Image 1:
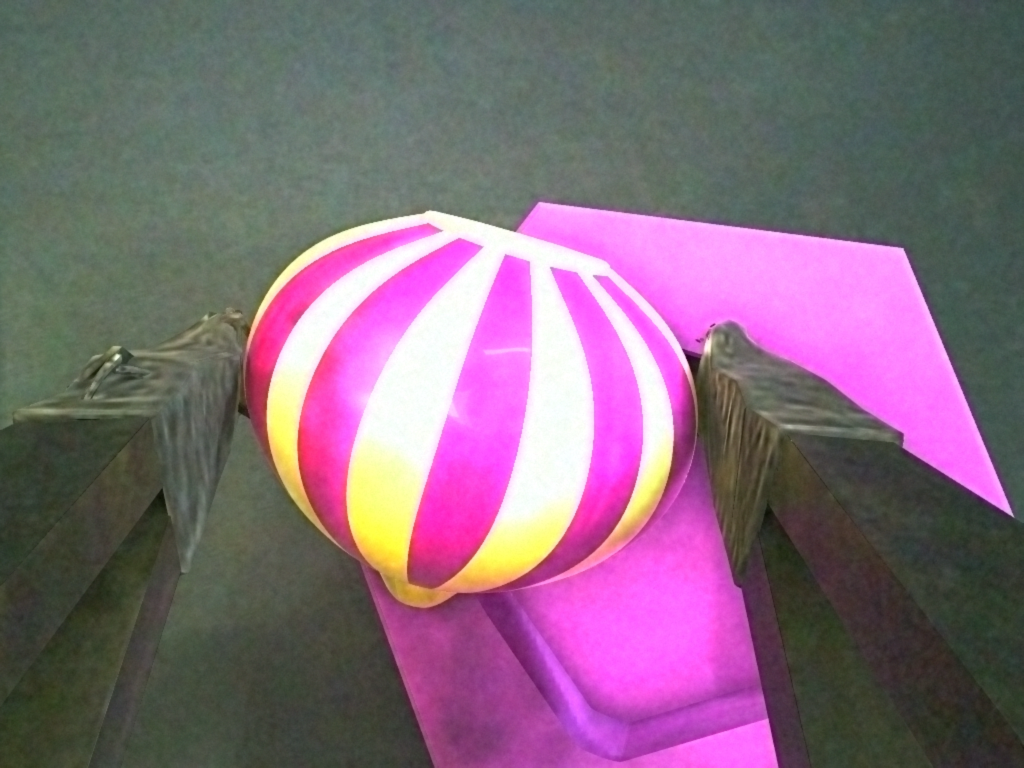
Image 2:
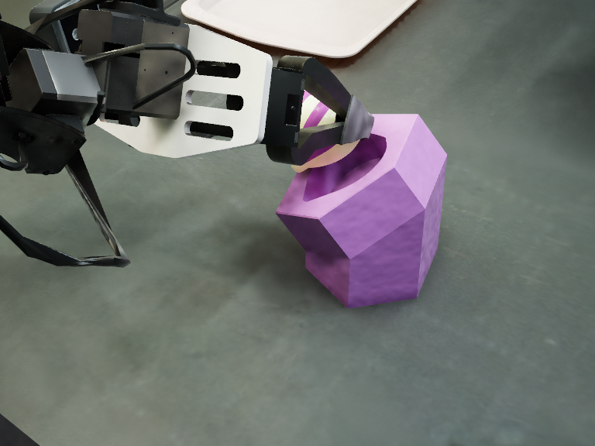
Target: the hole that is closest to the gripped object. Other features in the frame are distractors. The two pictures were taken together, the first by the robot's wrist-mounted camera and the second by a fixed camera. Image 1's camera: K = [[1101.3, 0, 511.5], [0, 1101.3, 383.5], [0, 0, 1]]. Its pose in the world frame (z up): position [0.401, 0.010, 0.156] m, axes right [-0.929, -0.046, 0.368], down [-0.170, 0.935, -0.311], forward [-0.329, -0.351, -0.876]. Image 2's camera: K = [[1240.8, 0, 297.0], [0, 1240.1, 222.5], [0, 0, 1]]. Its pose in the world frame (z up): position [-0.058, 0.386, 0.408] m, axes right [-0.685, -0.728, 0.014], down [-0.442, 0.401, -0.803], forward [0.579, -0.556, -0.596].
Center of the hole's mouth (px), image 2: (345, 163)
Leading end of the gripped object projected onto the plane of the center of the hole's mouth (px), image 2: (336, 145)
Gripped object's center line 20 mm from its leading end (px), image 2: (307, 113)

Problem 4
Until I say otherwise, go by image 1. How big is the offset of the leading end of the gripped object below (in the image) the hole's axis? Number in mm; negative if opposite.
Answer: -18

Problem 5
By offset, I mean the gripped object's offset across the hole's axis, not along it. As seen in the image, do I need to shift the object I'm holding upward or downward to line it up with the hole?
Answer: downward
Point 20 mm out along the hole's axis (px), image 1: (660, 555)

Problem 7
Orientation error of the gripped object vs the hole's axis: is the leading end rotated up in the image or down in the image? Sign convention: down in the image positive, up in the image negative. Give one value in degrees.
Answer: -16.5

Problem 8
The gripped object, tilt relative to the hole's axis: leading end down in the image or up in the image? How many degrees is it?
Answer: Up, 16.5 degrees
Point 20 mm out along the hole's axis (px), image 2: (324, 136)
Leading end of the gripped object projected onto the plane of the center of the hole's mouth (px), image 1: (485, 396)
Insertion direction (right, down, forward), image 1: [0.18, 0.01, 0.98]
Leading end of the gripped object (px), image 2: (327, 132)
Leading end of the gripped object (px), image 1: (471, 396)

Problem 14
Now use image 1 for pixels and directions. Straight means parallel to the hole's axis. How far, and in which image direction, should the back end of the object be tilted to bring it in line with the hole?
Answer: 11.7° to the left

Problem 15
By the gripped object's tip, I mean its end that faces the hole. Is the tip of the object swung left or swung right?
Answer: It's swung left.
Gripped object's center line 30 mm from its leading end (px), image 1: (470, 480)

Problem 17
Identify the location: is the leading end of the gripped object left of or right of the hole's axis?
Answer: Left

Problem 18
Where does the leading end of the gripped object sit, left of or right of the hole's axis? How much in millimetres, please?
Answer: Left, 24 mm

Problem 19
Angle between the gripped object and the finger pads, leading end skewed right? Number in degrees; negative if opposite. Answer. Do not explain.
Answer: 0.6
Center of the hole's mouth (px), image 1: (667, 534)

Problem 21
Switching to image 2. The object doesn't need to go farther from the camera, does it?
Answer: No, it doesn't.

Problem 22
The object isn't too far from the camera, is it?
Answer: Yes, it is.
